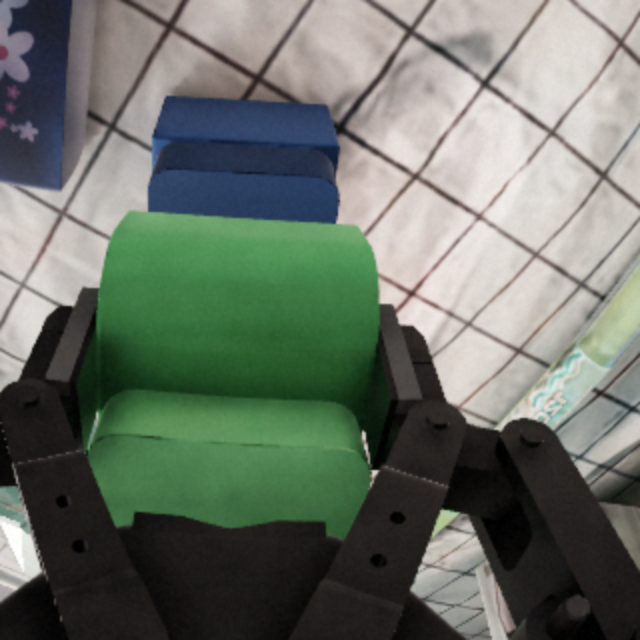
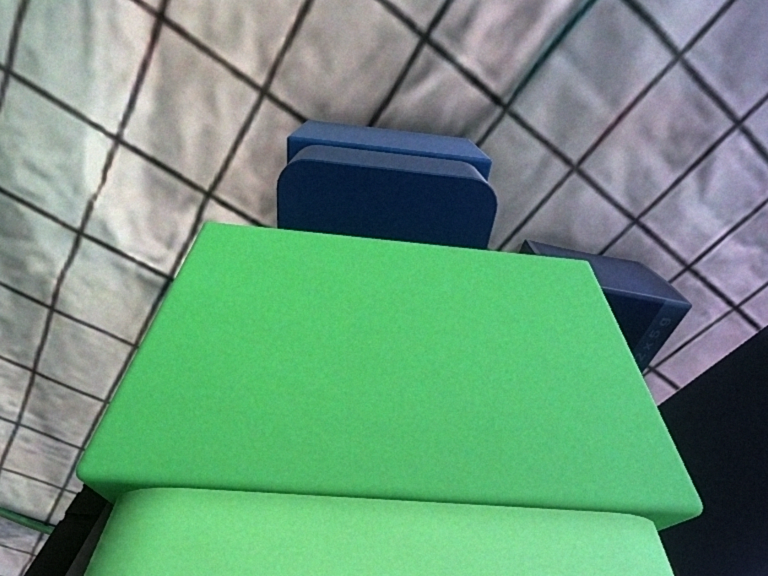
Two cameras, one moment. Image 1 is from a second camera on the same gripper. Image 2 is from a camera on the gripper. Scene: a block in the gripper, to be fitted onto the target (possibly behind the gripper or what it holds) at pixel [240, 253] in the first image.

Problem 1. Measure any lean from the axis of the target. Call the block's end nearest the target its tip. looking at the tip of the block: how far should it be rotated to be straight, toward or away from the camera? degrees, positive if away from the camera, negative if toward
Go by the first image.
-17.5°
